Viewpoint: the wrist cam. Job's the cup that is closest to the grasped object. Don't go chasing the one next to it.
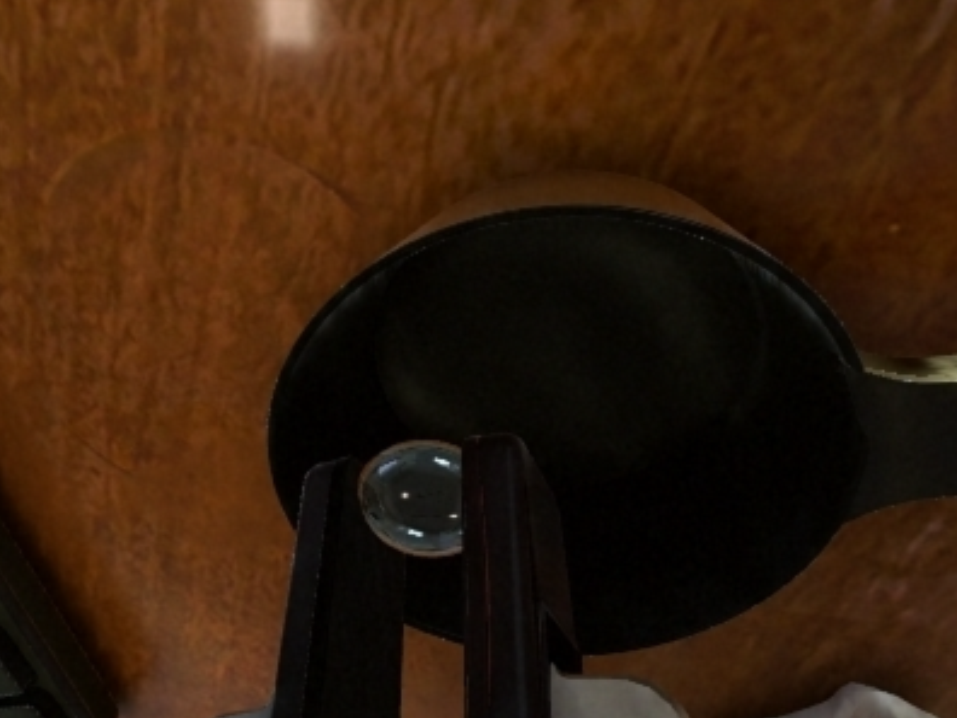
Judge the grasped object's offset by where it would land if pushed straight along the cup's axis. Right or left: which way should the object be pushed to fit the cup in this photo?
It should be pushed to the right.
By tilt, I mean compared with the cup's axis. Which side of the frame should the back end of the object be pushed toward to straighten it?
Left
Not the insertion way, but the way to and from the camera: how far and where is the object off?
3.9 mm too close to the camera
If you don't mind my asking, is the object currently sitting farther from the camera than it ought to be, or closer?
closer
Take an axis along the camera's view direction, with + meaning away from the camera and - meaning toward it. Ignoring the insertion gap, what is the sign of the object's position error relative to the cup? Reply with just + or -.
-
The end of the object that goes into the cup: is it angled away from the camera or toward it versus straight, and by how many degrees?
Toward the camera, 10°
